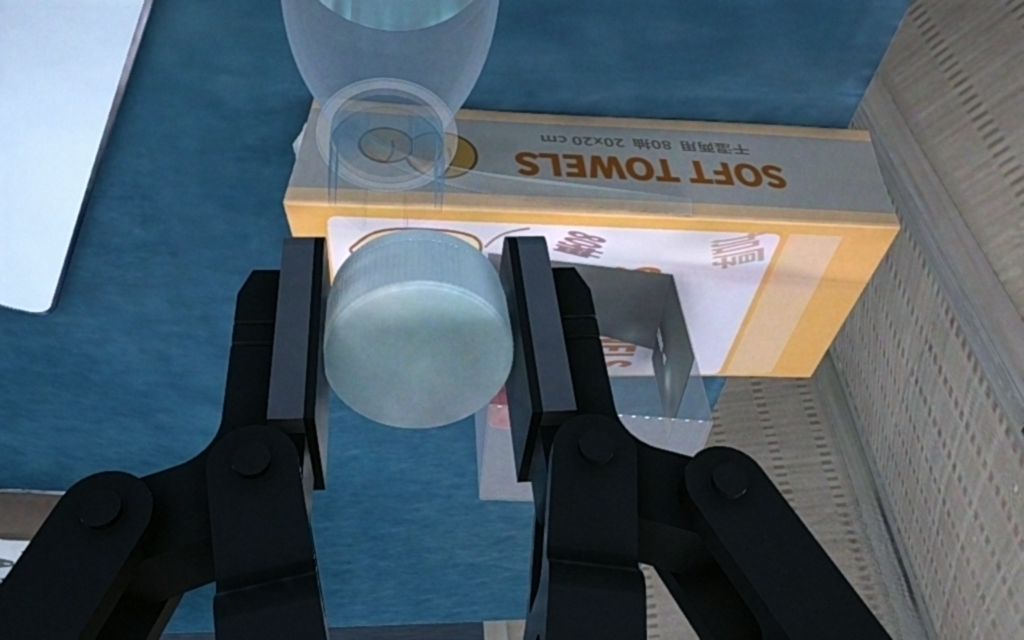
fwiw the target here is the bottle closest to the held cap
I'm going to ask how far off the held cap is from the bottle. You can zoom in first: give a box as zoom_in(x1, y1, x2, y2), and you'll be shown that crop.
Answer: zoom_in(150, 0, 730, 580)
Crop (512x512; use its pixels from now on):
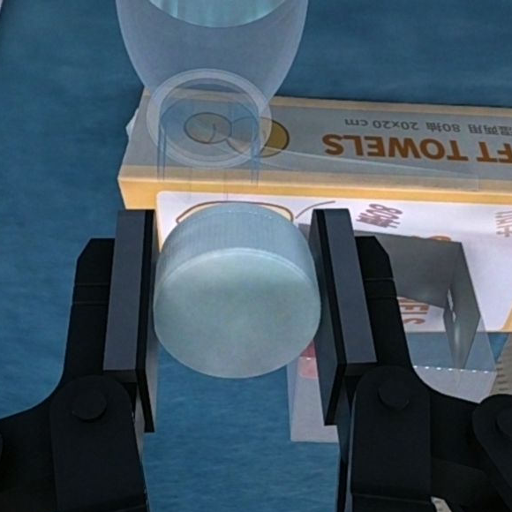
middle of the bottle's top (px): (208, 170)
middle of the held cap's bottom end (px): (235, 266)
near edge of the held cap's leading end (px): (236, 201)
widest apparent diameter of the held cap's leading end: 153 px
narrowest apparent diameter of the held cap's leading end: 123 px
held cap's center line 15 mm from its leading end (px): (237, 313)
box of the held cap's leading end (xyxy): [158, 201, 311, 325]
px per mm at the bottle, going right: 4.2
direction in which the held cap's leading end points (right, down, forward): [-0.11, -0.60, 0.79]
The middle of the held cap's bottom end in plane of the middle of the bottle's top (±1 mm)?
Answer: no
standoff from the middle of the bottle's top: 0.0378 m
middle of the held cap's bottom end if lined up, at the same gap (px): (206, 295)
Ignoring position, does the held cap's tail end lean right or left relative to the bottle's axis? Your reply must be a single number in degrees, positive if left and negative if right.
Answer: -0.8
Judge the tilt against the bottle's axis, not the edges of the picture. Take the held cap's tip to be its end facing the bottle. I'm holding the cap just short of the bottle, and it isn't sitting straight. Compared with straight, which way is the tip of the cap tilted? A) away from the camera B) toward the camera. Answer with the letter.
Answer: A
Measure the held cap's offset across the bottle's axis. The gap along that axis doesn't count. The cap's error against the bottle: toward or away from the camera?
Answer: Toward
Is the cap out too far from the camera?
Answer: No
